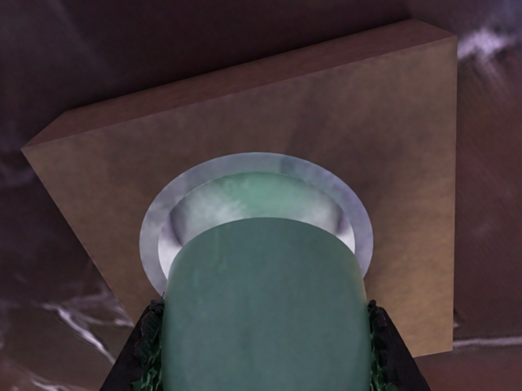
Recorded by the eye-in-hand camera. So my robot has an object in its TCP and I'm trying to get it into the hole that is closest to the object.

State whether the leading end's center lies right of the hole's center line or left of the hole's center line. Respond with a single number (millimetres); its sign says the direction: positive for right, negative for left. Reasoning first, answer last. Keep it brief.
Leading end at (265, 289), hole at (257, 257)
Gap along the axis ≈ 11.1 mm
Pushed straight in, it lands at (264, 265)
Its miss has a component of 6.8 px right
Scale that way ≈ 2.95 px/mm
Offset = 6.8 / 2.95 = 2.3 mm
So: 2.3

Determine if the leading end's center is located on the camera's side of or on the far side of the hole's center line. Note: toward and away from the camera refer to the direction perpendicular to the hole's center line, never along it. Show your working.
Leading end at (265, 289), hole at (257, 257)
Gap along the axis ≈ 11.1 mm
Pushed straight in, it lands at (264, 265)
Its miss has a component of 8.4 px away from the camera
Scale that way ≈ 2.24 px/mm
Offset = 8.4 / 2.24 = 3.8 mm
So: far side

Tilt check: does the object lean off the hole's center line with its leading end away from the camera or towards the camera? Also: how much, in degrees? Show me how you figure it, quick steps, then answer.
If it were straight, the object would be seen about 46° from end-on
It's seen about 51° from end-on
Its rear end leans 51 - 46 = 5° away from the camera, so its leading end points towards the camera
So: 5° towards

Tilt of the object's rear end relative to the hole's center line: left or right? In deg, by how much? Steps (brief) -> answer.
Leading end at (265, 289)
30 mm back along its center line: (266, 383)
If it were straight, that would be at (268, 376)
The difference has a component of 2.4 px left
At about 3.95 px/mm, that's 2.4 / 3.95 = 0.6 mm
Its rear end leans asin(0.6 / 30) = 1° that way, so its leading end points right
So: 1° left

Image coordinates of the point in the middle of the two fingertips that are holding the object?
(265, 309)

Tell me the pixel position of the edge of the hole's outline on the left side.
(159, 260)

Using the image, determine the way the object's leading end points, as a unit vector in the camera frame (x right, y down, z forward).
[0.00, -0.61, 0.79]
